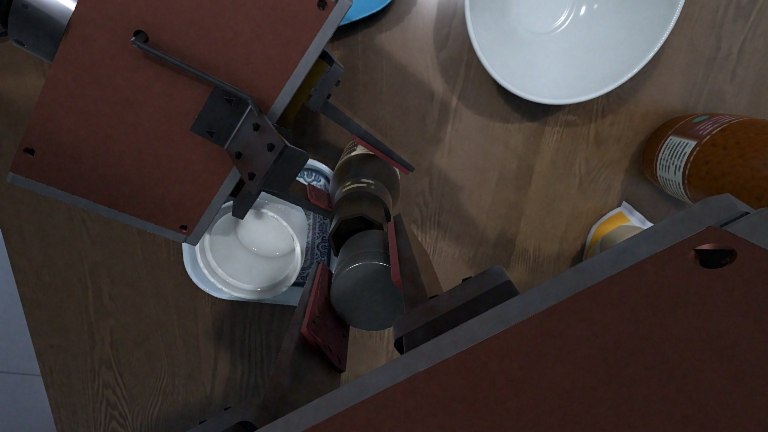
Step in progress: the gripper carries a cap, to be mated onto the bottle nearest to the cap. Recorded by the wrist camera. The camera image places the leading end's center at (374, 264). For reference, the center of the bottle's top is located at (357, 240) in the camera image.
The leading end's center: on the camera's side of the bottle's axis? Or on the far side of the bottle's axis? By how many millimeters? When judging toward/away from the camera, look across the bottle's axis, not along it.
far side, 7.5 mm

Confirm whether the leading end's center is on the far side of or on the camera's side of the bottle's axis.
far side

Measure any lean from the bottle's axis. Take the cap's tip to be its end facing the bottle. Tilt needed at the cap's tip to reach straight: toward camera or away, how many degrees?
Toward, 2°

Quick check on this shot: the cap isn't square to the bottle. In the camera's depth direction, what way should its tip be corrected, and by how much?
Toward the camera, 2°

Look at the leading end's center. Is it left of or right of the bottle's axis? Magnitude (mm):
right, 8.0 mm

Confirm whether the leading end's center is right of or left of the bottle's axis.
right
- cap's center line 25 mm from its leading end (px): (372, 295)
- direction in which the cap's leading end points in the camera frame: [0.01, -0.33, 0.94]
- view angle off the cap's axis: 27°
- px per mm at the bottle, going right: 2.3

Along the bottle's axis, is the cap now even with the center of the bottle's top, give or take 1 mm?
no
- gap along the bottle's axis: 5.8 mm
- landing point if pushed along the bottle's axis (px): (374, 257)
